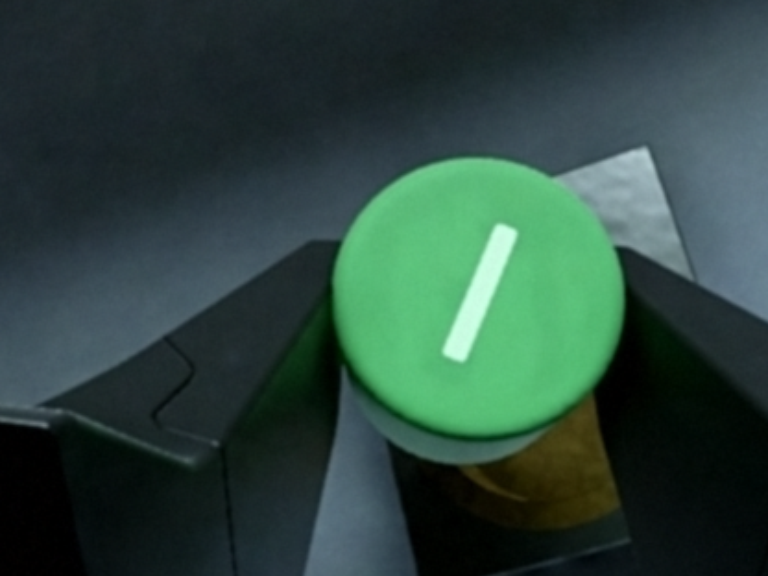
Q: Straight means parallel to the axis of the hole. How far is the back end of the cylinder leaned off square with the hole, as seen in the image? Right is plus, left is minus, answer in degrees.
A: 16.5°
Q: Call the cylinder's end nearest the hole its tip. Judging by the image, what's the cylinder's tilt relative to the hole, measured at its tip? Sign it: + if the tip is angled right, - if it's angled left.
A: -16.5°
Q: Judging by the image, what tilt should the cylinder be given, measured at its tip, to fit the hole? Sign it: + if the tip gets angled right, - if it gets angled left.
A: 16.5°
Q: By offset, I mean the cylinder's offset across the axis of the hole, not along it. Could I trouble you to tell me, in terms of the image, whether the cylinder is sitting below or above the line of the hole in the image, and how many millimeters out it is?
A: Above, 1.9 mm
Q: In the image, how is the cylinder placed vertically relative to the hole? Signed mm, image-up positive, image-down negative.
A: +1.9 mm
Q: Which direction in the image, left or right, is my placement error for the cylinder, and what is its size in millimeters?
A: Left, 6.9 mm
